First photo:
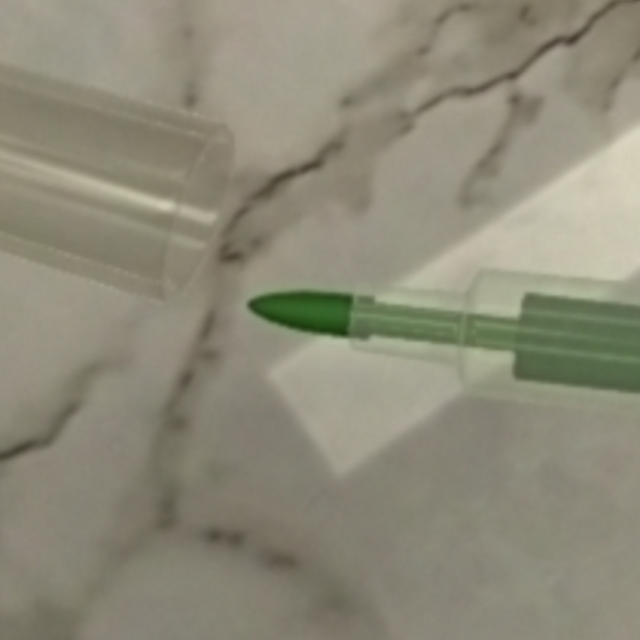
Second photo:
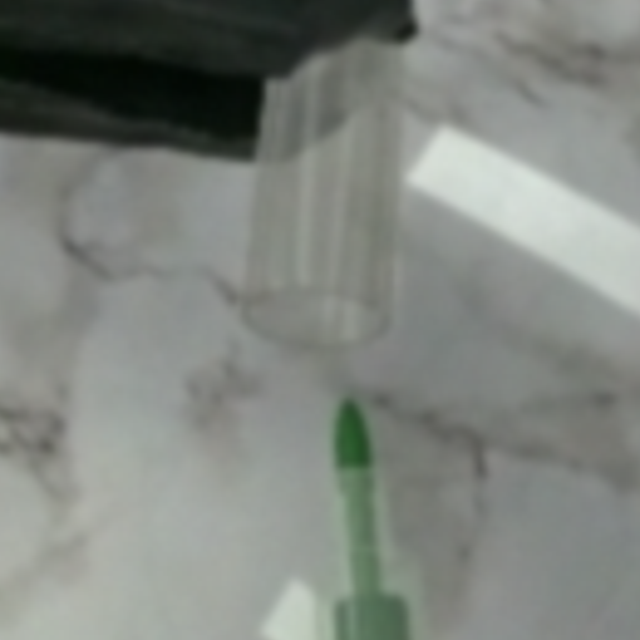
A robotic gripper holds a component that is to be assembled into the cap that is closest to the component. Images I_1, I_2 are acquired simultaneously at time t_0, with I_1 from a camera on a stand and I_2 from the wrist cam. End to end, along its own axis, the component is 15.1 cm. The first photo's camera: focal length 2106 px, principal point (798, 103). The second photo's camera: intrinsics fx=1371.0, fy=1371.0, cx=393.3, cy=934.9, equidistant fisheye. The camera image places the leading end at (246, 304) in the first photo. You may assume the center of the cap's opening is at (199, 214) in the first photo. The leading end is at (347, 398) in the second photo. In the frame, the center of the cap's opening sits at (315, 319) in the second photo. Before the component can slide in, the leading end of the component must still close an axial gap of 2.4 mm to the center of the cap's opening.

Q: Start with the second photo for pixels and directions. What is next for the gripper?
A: Swing the component's back end 8.6 deg left and 5.0 deg farther from the camera, pivoting on its leading end. Shift the component 3 mm left and 9 mm closer to the camera. Then slide it straight in.
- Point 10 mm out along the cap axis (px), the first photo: (373, 265)
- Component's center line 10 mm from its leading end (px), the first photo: (417, 324)
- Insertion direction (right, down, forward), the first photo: [-0.96, -0.28, -0.02]
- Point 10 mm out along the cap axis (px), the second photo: (305, 457)
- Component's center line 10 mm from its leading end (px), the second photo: (360, 524)
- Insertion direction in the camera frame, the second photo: [0.05, -1.00, -0.03]
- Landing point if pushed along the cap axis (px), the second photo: (349, 368)
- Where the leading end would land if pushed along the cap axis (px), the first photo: (207, 293)
